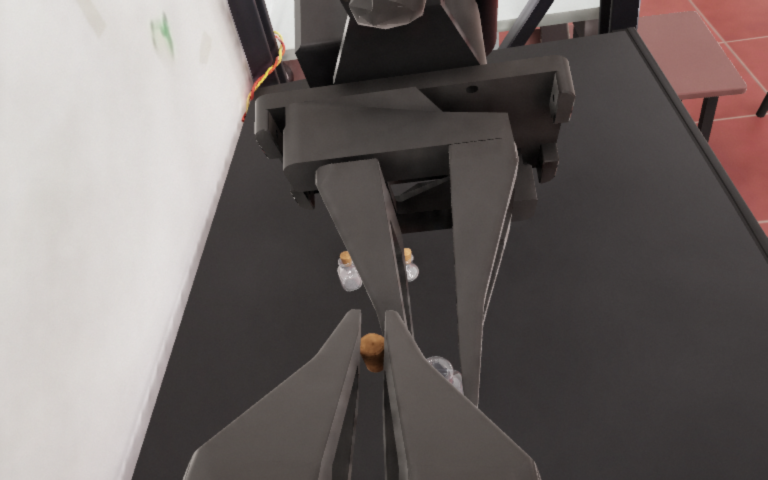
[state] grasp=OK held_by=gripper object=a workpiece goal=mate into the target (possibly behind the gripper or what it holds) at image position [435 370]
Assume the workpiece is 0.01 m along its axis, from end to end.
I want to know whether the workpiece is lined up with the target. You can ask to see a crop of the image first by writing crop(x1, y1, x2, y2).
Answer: crop(290, 260, 490, 460)
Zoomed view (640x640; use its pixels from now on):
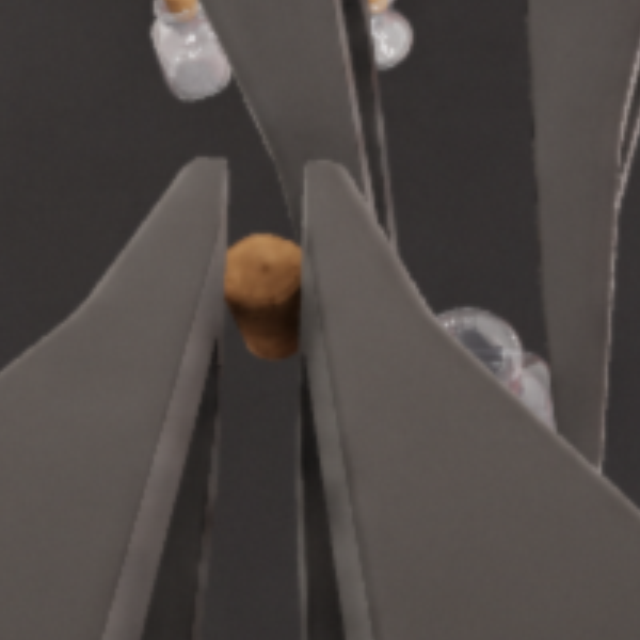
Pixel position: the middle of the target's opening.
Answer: (464, 352)
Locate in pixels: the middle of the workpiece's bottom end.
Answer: (278, 339)
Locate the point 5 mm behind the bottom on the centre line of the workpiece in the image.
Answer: (269, 303)
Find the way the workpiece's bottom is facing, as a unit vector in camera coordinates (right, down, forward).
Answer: [0.15, 0.73, 0.67]
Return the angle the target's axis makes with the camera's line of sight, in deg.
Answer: 35 degrees
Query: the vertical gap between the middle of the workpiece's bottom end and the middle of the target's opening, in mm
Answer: 11.6 mm
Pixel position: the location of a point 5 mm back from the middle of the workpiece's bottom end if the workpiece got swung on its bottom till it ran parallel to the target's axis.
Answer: (269, 304)
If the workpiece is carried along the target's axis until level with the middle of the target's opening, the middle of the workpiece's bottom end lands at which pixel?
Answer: (299, 415)
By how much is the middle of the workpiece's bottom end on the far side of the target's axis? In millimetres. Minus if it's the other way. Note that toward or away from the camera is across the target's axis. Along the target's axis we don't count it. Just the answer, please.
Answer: -2.6
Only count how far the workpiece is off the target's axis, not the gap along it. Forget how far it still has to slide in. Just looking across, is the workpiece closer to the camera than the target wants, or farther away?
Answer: closer
